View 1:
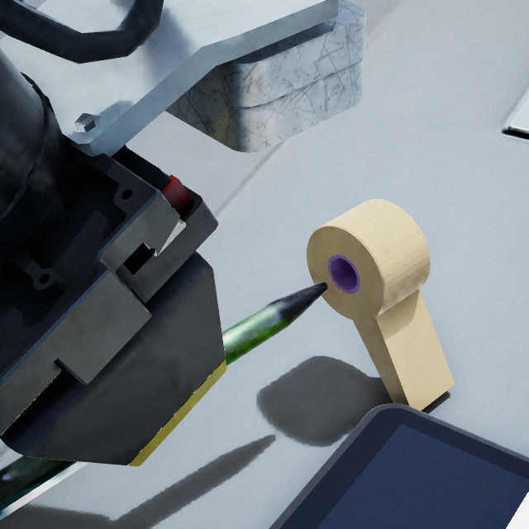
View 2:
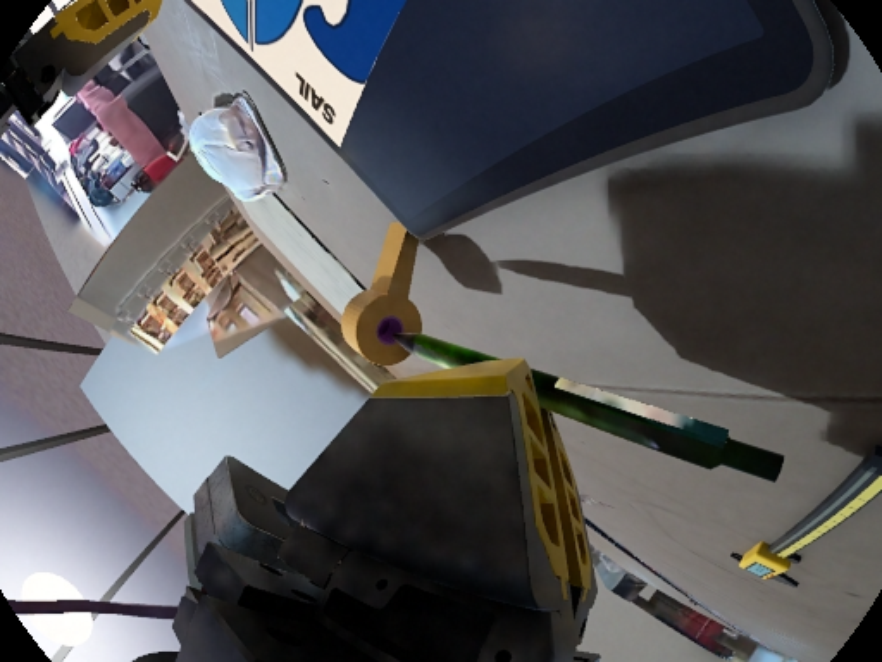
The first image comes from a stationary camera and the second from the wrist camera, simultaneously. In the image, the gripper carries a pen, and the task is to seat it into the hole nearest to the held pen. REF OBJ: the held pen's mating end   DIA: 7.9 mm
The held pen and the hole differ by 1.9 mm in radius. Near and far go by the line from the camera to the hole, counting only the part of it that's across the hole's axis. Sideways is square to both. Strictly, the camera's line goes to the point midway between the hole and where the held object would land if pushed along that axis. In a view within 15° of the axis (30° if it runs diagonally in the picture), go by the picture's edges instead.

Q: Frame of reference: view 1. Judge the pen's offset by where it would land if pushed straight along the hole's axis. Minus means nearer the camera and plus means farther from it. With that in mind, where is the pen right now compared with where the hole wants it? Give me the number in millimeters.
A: -2.6 mm
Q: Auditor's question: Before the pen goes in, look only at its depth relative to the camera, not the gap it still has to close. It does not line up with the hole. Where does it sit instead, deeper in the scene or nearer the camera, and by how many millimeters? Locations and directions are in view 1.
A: Nearer the camera, 2.6 mm
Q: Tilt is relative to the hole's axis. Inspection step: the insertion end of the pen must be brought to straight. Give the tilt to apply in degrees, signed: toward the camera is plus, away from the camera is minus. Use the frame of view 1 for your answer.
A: -6°
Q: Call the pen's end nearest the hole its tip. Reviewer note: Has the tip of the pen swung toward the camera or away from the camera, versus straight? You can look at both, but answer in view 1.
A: The tip has swung 6° toward the camera.
